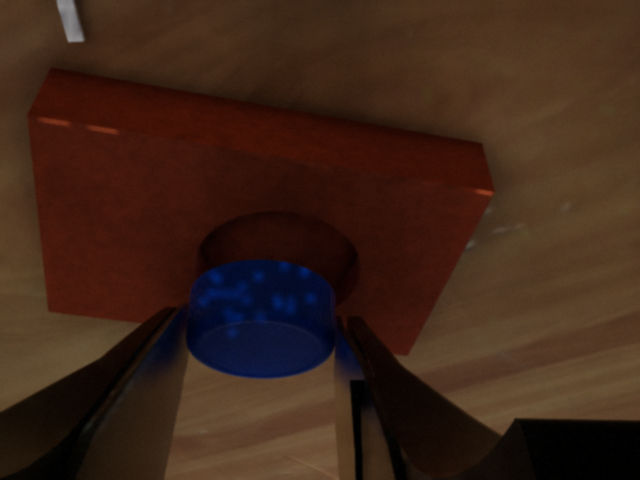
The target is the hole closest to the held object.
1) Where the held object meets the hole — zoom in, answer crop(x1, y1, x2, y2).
crop(100, 110, 410, 420)
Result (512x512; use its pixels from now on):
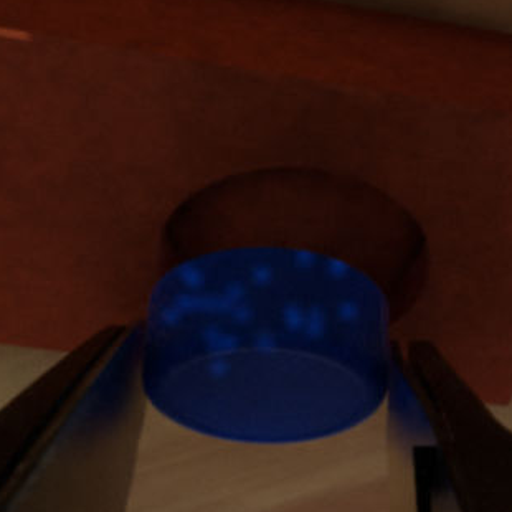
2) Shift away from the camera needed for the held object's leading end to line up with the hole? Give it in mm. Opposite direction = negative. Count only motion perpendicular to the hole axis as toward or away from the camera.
0
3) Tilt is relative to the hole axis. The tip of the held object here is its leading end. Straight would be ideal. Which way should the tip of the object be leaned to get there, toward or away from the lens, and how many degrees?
Away from the lens, 9°
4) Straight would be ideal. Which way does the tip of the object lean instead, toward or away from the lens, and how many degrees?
Toward the lens, 9°
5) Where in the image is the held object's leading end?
x=269, y=312
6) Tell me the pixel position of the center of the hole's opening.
x=294, y=266
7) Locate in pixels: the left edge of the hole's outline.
x=156, y=258
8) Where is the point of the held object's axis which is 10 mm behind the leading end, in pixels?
x=265, y=383
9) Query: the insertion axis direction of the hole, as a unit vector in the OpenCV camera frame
[0.00, -0.72, 0.70]
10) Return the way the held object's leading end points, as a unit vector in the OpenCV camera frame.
[-0.01, -0.81, 0.58]
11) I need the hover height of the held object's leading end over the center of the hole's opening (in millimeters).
8
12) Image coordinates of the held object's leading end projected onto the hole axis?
x=291, y=314
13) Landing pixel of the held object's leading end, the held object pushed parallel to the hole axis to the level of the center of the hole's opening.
x=272, y=263
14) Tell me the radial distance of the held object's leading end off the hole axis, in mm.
3
